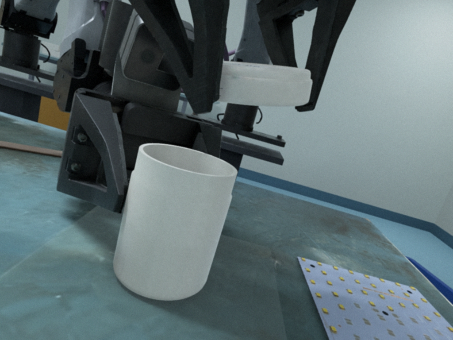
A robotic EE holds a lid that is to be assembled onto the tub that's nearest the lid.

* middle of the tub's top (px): [189, 158]
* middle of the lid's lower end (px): [247, 96]
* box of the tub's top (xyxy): [139, 143, 237, 176]
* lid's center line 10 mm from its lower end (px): [249, 76]
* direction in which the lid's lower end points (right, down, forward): [-0.08, 0.93, 0.35]
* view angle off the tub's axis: 77°
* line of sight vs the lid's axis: 83°
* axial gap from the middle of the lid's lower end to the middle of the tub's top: 39.4 mm
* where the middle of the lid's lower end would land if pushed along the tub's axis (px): [227, 166]
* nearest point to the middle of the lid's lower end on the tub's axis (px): [208, 84]
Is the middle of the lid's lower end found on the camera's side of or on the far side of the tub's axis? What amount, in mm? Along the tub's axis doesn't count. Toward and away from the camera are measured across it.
Hard to tell from this view: somewhere between 1.0 mm to the far side and 11.0 mm to the far side. A closer look or another angle would help.
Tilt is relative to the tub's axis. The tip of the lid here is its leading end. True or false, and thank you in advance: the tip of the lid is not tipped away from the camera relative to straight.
False
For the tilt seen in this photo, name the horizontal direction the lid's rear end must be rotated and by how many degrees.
Right, 11°
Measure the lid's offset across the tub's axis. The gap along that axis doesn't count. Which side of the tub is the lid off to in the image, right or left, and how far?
Right, 21.1 mm
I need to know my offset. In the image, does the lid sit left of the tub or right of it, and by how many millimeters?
Right of it, 21.1 mm
